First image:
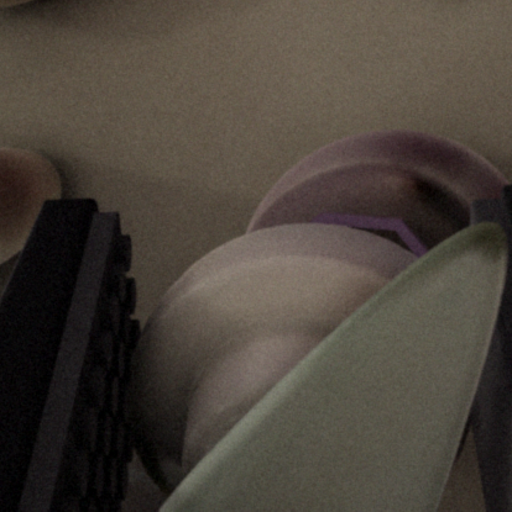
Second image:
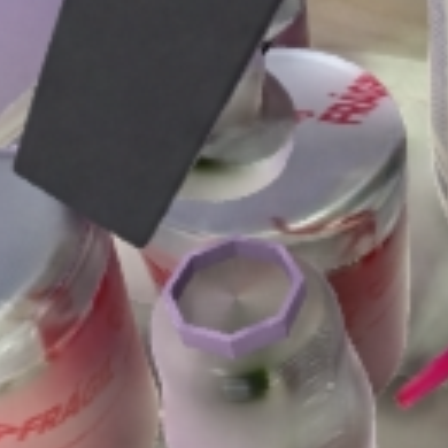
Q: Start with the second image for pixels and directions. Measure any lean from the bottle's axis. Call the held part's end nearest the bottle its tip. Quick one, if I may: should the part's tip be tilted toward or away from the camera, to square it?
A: Toward

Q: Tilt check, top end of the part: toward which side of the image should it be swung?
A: Left

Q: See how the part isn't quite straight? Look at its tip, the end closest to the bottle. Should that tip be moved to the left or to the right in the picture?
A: Right

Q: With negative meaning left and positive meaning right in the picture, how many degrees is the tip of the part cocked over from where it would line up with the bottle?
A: -21.7°
